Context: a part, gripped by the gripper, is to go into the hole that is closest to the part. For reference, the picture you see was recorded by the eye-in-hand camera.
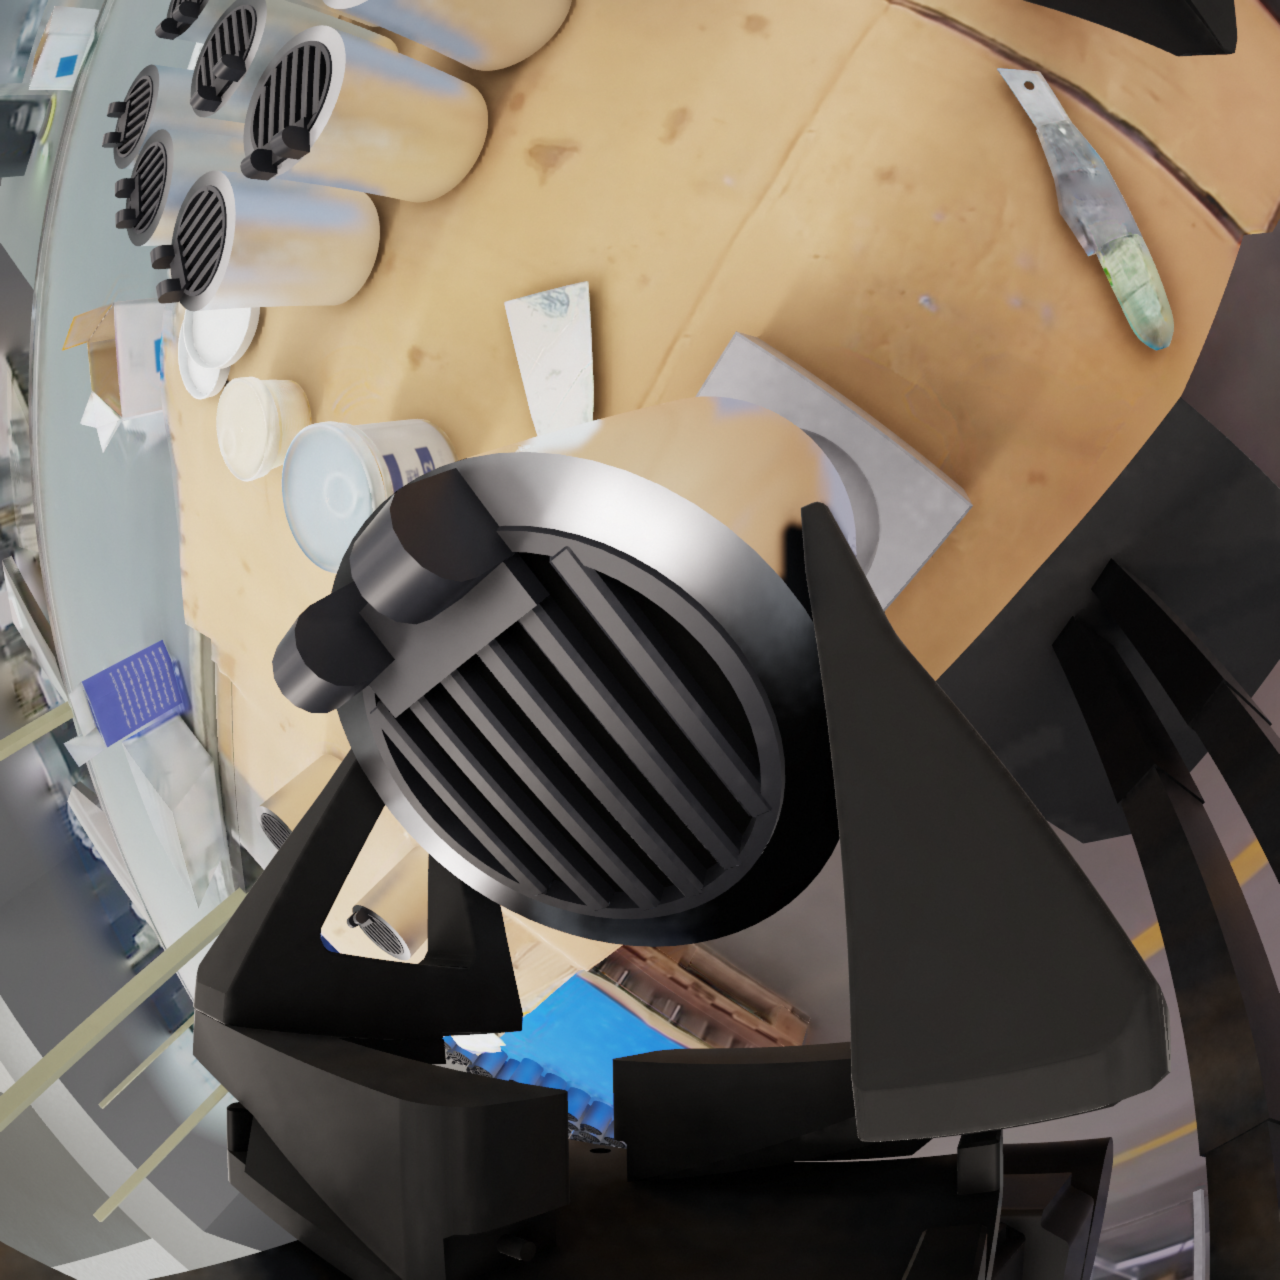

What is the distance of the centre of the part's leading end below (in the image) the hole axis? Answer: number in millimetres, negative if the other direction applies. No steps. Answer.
-14.4

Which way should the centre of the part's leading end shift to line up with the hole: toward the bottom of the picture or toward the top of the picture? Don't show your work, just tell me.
Down

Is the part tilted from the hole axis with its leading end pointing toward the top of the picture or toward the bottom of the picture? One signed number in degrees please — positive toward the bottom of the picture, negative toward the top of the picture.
-1

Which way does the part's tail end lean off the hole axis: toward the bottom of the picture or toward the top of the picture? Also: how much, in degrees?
Down, 1°

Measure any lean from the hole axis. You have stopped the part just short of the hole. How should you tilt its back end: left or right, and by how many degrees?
Left, 5°

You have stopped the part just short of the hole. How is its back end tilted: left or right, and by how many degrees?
Right, 5°
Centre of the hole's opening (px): (779, 525)
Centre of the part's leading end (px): (711, 540)
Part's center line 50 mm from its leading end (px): (663, 602)
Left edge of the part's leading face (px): (578, 529)
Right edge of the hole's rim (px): (879, 538)
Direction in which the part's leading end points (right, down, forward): [0.31, -0.42, 0.85]
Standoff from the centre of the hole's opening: 85.6 mm
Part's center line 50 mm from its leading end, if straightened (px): (645, 596)
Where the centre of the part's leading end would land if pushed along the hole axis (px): (770, 490)
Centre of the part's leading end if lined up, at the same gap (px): (725, 589)
